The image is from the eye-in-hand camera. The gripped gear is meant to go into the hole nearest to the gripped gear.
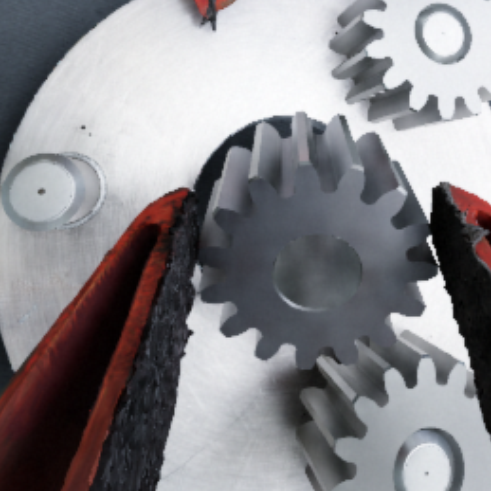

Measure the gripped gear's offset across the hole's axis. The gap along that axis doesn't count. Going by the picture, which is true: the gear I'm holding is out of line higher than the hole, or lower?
higher
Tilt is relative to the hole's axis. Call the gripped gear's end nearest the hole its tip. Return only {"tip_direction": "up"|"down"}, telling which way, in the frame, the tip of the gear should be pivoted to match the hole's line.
{"tip_direction": "down"}
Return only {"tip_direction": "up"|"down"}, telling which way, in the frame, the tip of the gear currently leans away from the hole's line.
{"tip_direction": "up"}
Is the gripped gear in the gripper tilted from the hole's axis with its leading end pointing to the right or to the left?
right
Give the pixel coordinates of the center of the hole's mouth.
(290, 214)
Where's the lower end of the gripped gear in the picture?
(310, 199)
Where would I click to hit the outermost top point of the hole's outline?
(290, 116)
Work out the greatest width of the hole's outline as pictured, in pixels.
204
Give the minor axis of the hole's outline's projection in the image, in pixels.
190
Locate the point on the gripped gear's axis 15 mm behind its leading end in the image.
(313, 239)
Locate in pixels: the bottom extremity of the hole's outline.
(290, 320)
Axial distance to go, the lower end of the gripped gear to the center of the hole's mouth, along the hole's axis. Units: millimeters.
Unclear from nearly end-on: probably 15 to 29 mm. A side view would settle it.
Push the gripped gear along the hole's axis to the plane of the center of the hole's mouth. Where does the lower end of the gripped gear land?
(289, 197)
